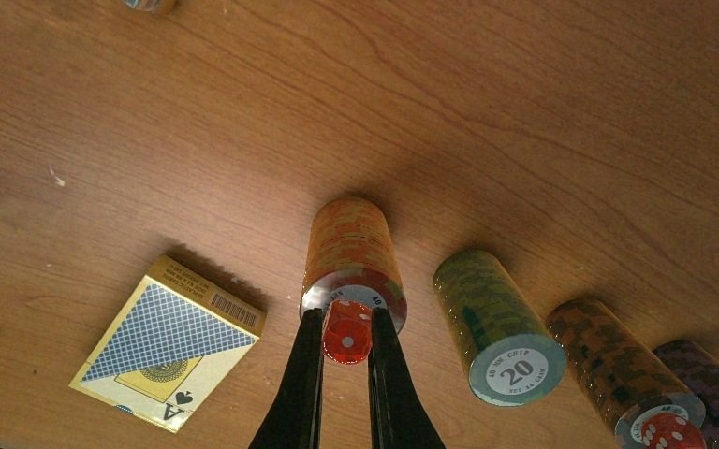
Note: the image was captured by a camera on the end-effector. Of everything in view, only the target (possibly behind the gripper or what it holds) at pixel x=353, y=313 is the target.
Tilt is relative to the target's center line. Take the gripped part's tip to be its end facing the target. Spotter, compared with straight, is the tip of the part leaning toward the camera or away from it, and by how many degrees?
Away from the camera, 15°
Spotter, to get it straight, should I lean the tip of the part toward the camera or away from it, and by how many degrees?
Toward the camera, 15°
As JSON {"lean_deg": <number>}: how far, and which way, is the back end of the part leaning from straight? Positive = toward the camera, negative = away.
{"lean_deg": 15}
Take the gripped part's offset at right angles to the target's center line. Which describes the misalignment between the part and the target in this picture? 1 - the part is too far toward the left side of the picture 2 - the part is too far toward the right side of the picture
1
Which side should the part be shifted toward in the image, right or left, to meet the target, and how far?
Right, 2 mm
